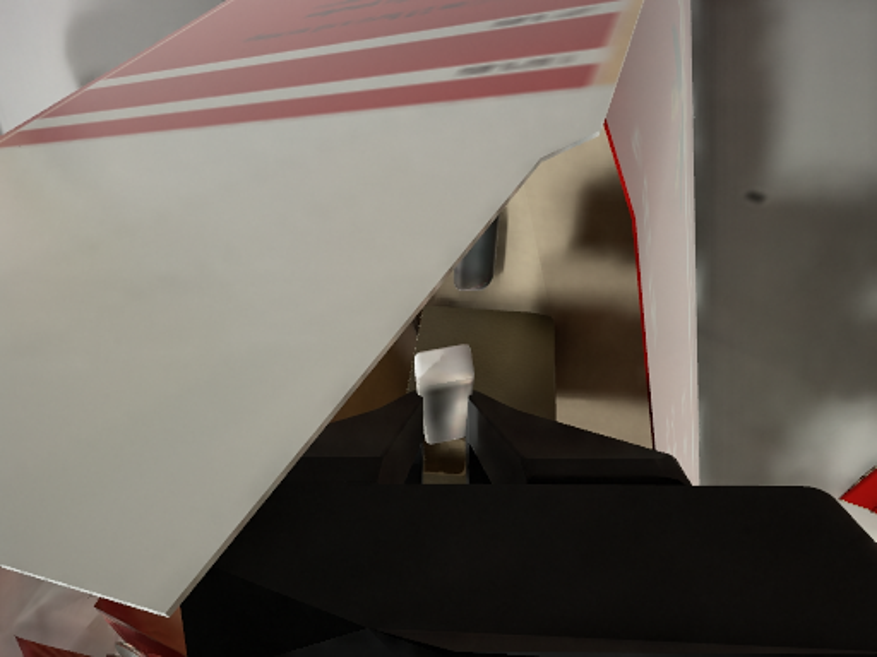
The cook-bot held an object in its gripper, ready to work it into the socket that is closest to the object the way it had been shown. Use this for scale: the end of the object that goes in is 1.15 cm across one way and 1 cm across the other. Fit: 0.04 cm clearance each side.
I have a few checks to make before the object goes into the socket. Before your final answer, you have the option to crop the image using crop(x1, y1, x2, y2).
crop(310, 260, 580, 530)
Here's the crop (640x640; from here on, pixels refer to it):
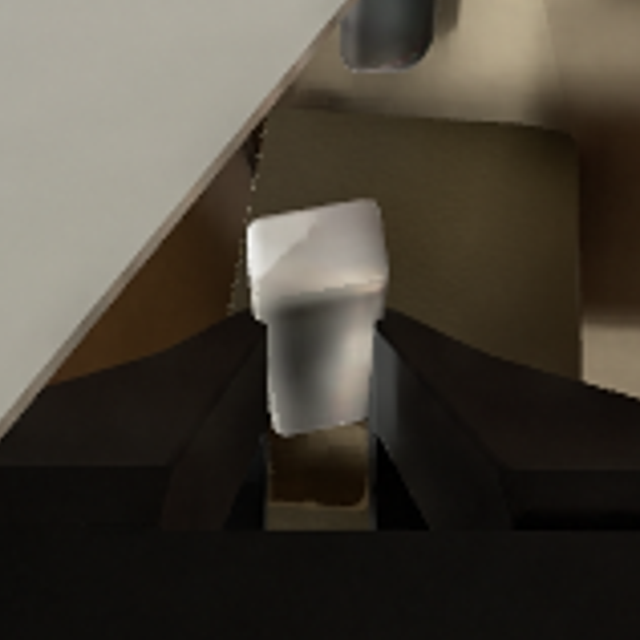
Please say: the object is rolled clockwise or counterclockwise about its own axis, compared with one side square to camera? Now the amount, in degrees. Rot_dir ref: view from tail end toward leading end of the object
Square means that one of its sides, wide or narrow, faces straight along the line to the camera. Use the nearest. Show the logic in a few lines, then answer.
Across its leading end, its midline runs from [269, 400] to [358, 392]
Square to the camera, that would run from [269, 396] to [358, 395]
So it's rolled about 6° counterclockwise
Final answer: counterclockwise, 6°
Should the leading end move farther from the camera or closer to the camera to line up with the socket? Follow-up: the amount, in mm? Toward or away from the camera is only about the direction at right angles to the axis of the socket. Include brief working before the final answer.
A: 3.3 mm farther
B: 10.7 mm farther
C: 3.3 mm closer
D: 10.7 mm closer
Leading end at [313, 396], socket at [313, 462]
Gap along the axis ≈ 16.9 mm
Pushed straight in, it lands at [315, 487]
Its miss has a component of 25.1 px closer to the camera
Scale that way ≈ 7.6 px/mm
Offset = 25.1 / 7.6 = 3.3 mm
Final answer: A
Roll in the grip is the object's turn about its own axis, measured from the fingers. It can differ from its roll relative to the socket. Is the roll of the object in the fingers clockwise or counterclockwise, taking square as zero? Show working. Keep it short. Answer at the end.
Across its leading end, its midline runs from [269, 400] to [358, 392]
Square in the fingers, that would run from [269, 396] to [358, 396]
So it's rolled about 6° counterclockwise
Final answer: counterclockwise
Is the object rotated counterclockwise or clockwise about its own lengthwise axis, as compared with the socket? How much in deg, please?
counterclockwise, 12°
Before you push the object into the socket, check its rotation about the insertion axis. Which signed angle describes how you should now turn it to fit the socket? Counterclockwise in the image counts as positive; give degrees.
-12°
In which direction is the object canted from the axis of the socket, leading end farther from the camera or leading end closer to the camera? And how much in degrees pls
farther, 7°
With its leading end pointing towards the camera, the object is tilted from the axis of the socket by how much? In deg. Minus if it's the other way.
-7
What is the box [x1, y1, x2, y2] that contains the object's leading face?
[268, 354, 359, 440]
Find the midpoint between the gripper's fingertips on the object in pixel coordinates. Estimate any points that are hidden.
[318, 369]
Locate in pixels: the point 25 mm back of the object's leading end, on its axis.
[312, 256]
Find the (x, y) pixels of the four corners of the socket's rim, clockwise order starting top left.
[265, 419], [371, 427], [364, 508], [252, 499]
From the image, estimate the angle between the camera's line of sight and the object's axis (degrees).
30°
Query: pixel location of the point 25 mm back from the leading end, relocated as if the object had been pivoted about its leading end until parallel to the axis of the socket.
[310, 231]
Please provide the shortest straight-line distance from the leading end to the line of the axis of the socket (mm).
3.3 mm
